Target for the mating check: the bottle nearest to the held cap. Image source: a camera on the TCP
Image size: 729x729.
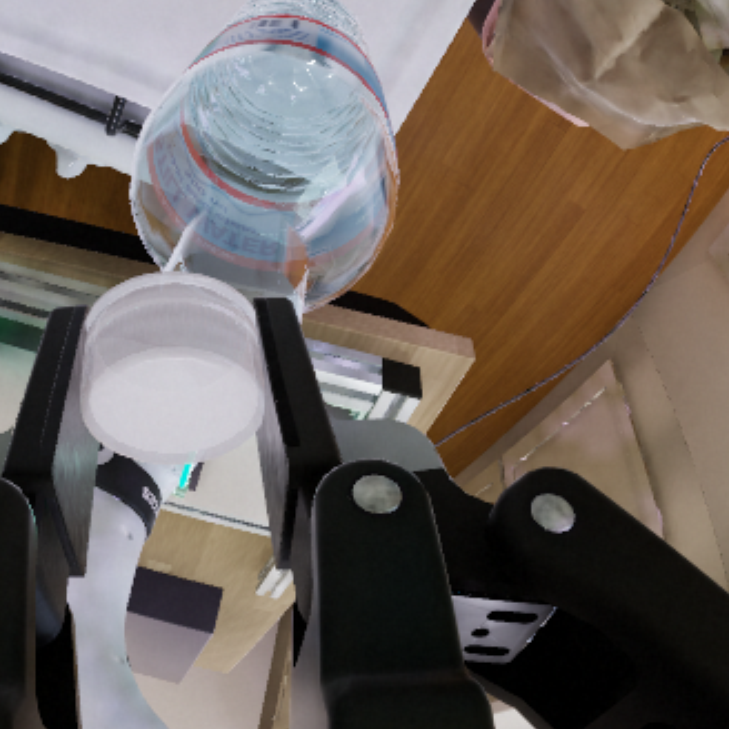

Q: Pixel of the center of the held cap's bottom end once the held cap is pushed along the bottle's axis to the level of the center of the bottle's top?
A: x=184, y=309
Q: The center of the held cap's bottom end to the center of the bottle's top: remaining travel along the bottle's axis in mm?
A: 8 mm
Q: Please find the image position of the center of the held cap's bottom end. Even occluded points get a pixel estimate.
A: x=172, y=342
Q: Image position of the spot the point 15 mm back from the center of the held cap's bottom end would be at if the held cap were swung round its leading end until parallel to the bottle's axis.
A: x=145, y=413
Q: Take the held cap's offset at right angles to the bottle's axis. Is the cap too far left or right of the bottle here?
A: left
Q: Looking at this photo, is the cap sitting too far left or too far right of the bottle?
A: It's sitting too far left.
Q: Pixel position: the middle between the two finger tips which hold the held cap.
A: x=173, y=353
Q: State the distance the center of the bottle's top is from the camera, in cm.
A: 9.5 cm
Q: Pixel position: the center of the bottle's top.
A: x=228, y=311
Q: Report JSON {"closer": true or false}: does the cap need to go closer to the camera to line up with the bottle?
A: {"closer": true}
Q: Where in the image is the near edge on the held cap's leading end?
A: x=191, y=271
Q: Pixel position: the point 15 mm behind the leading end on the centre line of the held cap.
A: x=174, y=417
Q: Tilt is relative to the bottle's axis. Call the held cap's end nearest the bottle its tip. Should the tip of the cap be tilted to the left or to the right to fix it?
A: The tip should be tilted to the right.
